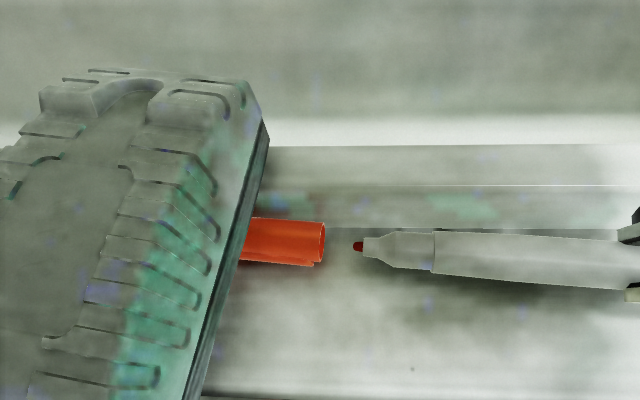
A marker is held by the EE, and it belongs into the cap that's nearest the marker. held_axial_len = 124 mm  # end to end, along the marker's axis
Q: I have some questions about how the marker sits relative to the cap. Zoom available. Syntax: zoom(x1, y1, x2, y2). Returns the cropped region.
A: zoom(270, 200, 420, 350)
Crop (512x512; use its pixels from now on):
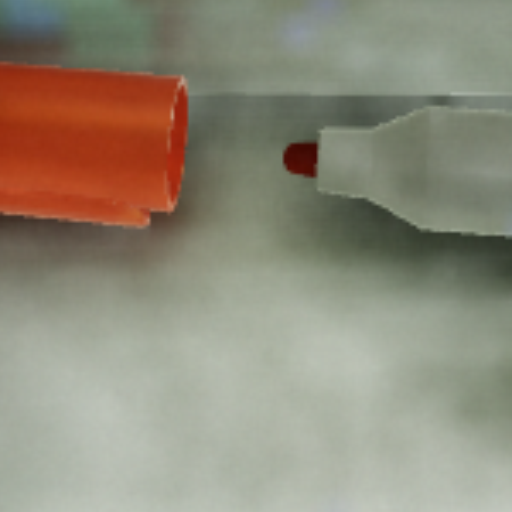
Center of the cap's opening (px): [177, 143]
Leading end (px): [283, 157]
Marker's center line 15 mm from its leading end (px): [415, 167]
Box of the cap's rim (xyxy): [167, 84, 186, 203]
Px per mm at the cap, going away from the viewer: 1.1
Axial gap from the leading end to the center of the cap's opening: 12.6 mm
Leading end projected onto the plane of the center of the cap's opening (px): [175, 147]
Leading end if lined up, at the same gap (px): [284, 154]
